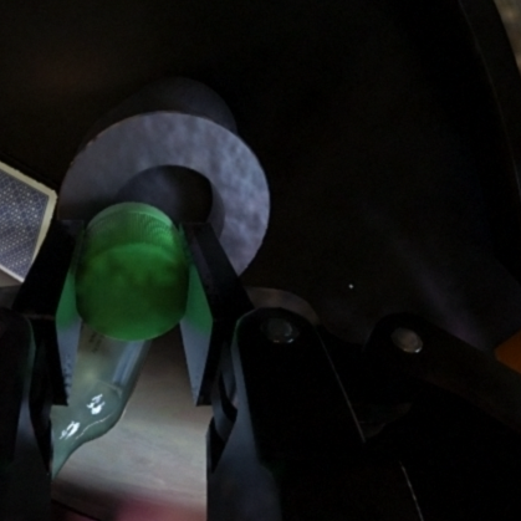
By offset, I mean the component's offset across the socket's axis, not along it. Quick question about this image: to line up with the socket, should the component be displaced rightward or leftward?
It should be displaced rightward.

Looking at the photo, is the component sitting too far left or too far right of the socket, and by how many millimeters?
Too far left, 10.2 mm

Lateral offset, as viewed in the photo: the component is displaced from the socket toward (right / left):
Left

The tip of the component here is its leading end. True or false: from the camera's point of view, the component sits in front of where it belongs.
False

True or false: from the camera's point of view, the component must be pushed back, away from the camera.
False

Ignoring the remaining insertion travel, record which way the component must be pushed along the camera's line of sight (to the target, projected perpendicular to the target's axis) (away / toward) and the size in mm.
Toward, 4.0 mm

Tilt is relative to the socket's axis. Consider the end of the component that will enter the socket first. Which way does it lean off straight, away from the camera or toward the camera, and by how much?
Away from the camera, 2°
